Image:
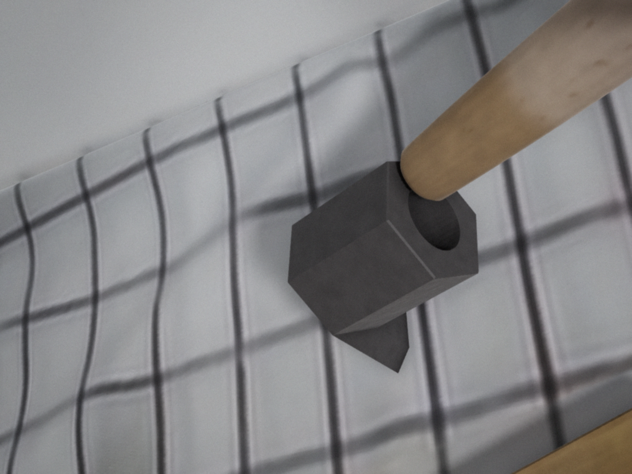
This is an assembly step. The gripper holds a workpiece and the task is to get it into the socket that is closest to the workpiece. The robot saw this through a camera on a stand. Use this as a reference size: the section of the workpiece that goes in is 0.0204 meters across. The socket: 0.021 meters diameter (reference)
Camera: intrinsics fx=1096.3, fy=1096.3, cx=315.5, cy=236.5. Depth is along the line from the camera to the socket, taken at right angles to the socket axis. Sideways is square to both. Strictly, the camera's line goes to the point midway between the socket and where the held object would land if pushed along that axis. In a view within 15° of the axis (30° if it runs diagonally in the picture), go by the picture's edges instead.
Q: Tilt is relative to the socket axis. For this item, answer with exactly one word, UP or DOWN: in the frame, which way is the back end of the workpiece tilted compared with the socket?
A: UP
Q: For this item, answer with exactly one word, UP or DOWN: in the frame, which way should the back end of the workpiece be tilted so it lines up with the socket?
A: DOWN
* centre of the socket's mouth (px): [434, 217]
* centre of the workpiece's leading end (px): [417, 178]
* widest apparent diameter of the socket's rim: 74 px
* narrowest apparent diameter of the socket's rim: 41 px
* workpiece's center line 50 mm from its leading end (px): [549, 78]
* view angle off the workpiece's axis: 58.2°
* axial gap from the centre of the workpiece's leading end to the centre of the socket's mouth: 1.3 mm
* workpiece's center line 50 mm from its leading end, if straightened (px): [555, 90]
